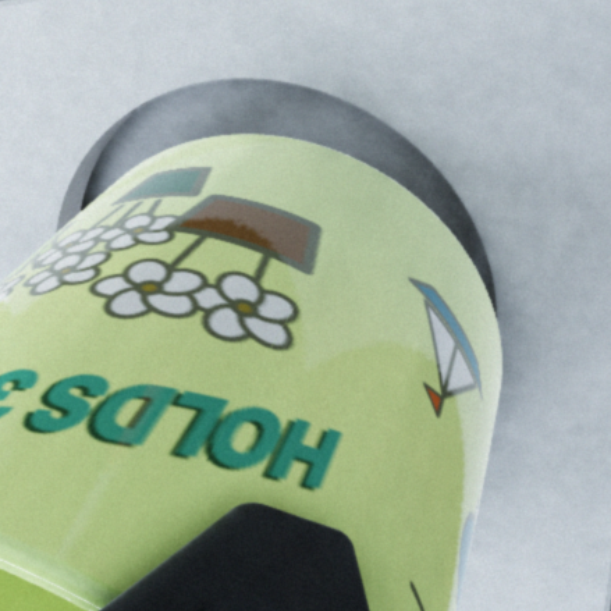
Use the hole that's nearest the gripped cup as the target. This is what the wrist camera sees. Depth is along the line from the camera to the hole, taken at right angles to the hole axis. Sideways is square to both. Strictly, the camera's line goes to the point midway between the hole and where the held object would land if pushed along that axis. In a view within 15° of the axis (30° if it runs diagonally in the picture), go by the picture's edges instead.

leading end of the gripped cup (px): [276, 344]
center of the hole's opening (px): [260, 308]
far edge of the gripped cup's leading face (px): [191, 472]
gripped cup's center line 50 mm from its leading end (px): [173, 525]
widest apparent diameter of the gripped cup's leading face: 444 px
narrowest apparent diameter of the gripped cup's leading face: 356 px
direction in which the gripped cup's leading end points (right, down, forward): [0.29, -0.52, 0.80]
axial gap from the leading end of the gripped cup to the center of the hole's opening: 6.1 mm
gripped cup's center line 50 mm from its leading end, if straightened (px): [175, 511]
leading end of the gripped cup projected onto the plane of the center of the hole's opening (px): [285, 329]
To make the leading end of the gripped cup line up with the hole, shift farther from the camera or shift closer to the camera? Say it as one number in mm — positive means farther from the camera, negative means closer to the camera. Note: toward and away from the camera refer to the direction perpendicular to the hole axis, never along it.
-0.8
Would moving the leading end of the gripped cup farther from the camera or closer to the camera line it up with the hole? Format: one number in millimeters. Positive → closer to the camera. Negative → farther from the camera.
0.8
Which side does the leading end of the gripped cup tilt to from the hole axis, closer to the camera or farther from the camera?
closer
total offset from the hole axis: 6.2 mm
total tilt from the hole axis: 3 deg
